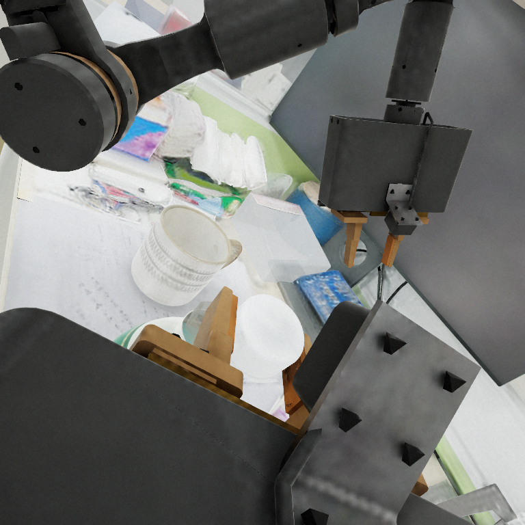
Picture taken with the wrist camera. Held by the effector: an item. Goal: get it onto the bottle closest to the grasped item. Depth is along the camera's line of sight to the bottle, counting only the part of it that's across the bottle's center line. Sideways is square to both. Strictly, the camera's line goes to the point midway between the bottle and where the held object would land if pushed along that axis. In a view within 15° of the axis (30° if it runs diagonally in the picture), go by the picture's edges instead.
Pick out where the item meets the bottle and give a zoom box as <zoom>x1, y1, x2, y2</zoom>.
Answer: <zoom>150, 260, 340, 450</zoom>
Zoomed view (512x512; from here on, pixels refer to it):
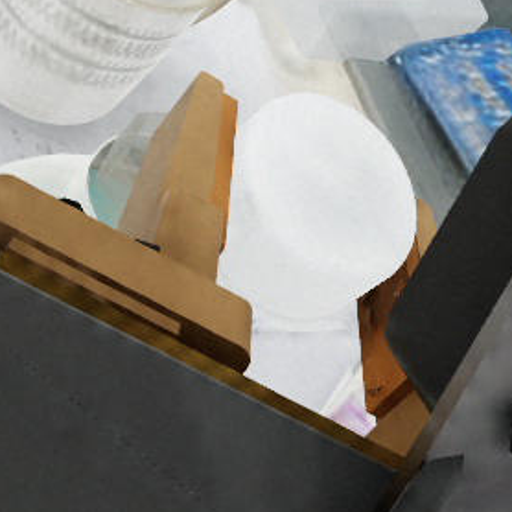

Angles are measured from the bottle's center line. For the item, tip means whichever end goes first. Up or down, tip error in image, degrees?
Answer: Up 2°

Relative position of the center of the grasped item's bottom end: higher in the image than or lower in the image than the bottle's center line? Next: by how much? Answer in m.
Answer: Lower, 0.0145 m

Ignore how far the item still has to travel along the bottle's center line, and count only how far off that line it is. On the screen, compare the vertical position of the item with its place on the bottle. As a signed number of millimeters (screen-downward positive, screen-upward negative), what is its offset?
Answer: +14.5 mm

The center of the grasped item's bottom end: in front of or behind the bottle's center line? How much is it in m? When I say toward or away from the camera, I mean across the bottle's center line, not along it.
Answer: Behind, 0.0005 m

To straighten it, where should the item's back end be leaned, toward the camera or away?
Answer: It should be leaned away from the camera.

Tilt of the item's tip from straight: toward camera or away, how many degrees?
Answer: Away, 11°

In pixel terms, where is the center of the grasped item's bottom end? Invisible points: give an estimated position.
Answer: x=277, y=226

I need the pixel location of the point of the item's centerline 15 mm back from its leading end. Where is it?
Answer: x=333, y=184

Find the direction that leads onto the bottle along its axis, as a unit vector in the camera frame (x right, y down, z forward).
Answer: [-0.60, 0.63, 0.49]

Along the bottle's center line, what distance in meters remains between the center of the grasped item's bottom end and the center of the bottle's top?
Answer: 0.0048 m

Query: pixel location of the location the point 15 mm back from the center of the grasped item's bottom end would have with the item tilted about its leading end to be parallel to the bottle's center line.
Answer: x=339, y=171

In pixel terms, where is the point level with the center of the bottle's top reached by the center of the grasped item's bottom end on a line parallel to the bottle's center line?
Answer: x=258, y=243

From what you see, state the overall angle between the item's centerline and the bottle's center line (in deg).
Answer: 12°
